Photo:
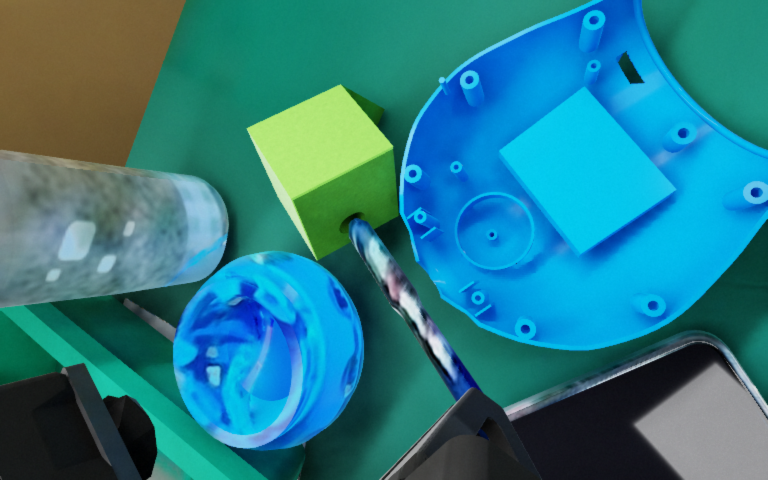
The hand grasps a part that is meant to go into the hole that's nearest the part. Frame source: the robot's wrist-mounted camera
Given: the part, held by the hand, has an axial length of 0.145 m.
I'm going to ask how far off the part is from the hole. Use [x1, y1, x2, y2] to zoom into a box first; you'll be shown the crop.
[310, 170, 440, 300]
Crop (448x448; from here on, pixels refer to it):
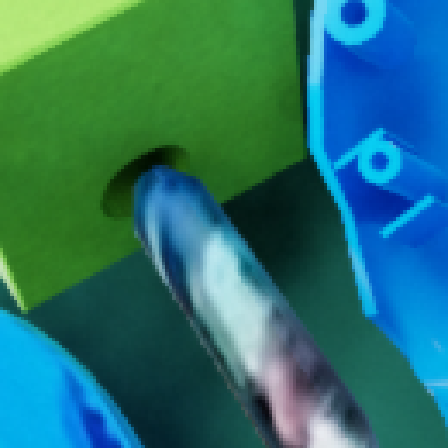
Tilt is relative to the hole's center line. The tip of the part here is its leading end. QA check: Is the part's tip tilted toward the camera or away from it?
The tip is tilted 6° away from the camera.
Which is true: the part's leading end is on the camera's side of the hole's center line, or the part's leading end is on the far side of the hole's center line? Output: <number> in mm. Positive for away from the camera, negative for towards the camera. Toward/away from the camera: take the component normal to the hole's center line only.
-4
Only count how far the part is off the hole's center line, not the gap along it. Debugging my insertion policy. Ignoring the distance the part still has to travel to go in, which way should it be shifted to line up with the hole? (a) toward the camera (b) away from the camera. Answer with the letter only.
b
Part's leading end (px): (151, 180)
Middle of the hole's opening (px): (145, 182)
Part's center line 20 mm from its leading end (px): (214, 276)
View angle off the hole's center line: 58°
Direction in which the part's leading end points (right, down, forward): [-0.47, -0.68, 0.56]
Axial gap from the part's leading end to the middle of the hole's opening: 3 mm
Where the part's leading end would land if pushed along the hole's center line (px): (142, 167)
